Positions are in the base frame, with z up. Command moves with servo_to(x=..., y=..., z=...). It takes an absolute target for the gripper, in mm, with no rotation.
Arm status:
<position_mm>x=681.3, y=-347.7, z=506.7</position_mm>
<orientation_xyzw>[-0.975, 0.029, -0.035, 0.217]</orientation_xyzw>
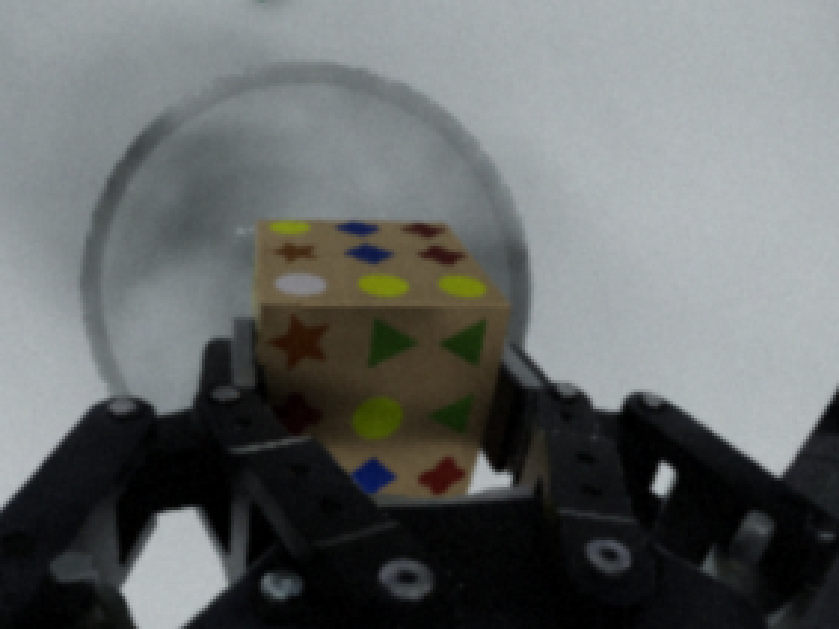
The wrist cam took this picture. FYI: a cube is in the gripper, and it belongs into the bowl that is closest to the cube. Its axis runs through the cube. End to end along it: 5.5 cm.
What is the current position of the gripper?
x=681.3, y=-347.7, z=506.7
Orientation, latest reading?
[-0.975, 0.029, -0.035, 0.217]
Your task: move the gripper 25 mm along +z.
servo_to(x=681.3, y=-347.7, z=531.7)
